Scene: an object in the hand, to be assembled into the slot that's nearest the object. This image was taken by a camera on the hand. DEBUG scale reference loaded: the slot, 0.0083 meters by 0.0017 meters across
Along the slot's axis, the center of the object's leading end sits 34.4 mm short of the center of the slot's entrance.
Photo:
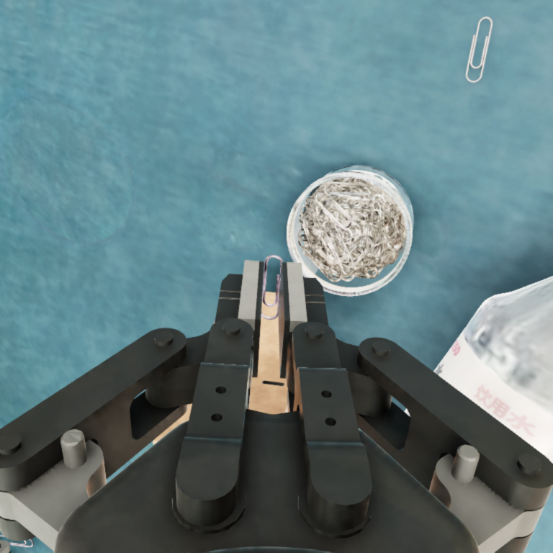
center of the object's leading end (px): (268, 319)
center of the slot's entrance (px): (273, 383)
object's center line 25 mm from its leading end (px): (272, 264)
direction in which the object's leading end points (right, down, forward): [-0.06, 0.79, 0.61]
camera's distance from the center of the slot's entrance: 25.3 cm
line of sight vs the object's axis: 48.7 deg
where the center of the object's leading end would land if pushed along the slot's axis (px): (273, 388)
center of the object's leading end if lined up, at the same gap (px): (268, 314)
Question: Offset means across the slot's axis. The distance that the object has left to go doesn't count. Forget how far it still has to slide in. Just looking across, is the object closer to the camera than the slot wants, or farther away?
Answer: closer
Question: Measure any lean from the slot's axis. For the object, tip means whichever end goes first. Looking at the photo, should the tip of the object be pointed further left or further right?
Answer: It should be pointed further right.
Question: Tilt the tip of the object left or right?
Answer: Right
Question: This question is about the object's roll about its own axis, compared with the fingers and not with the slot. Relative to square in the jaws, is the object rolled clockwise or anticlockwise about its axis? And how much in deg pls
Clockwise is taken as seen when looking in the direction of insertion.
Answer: clockwise, 8.2 deg
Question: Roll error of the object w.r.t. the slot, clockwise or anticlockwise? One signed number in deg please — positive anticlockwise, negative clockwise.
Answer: 4.8
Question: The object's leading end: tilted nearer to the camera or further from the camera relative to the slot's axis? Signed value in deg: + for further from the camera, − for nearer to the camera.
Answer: 4.8
